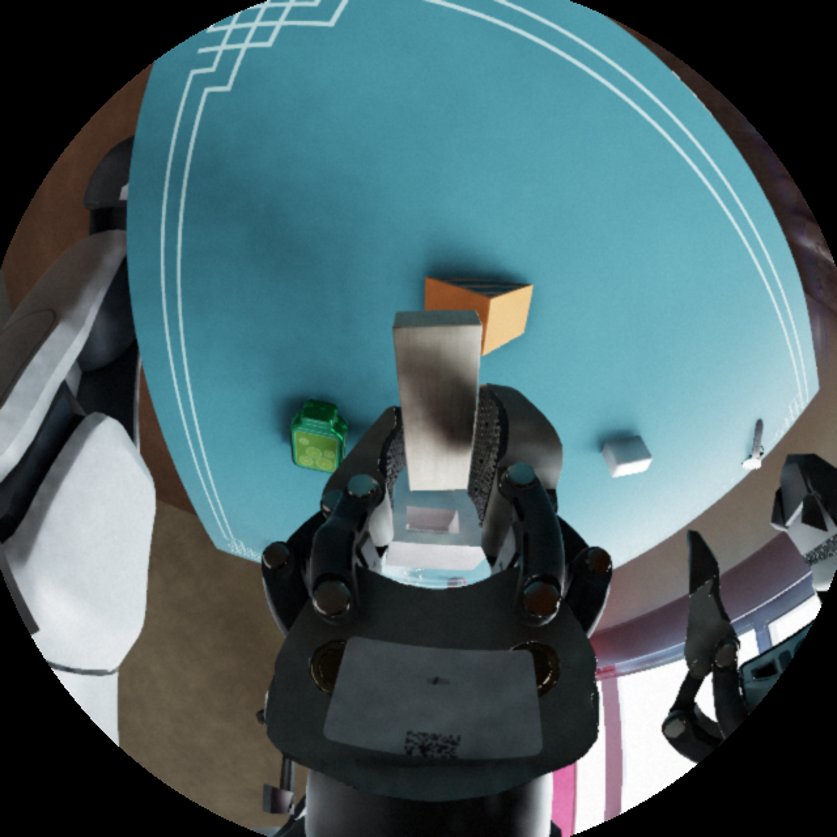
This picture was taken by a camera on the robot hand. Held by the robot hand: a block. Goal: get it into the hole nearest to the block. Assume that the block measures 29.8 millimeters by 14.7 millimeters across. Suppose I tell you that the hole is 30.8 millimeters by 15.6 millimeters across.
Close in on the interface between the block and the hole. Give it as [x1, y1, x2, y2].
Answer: [370, 310, 660, 600]
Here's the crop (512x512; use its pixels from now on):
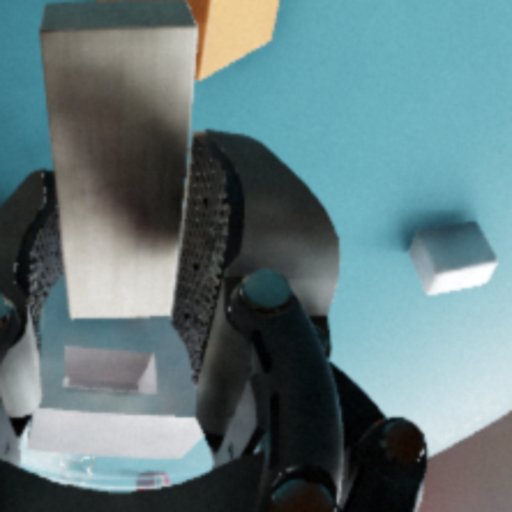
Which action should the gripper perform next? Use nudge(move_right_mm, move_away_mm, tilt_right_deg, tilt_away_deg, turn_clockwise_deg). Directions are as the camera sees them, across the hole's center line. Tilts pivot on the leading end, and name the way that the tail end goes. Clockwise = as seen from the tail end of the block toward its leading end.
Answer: nudge(5.7, -9.8, 12, 2, 1)
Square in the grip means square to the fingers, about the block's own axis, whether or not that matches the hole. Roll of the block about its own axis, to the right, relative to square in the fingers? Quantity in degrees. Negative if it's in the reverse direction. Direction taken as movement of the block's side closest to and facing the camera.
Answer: +2.1
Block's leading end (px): [119, 298]
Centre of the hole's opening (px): [110, 369]
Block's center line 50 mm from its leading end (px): [119, 171]
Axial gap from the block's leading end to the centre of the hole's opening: 25.9 mm
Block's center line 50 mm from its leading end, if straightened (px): [161, 178]
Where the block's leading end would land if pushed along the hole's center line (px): [103, 341]
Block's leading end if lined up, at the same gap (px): [127, 330]
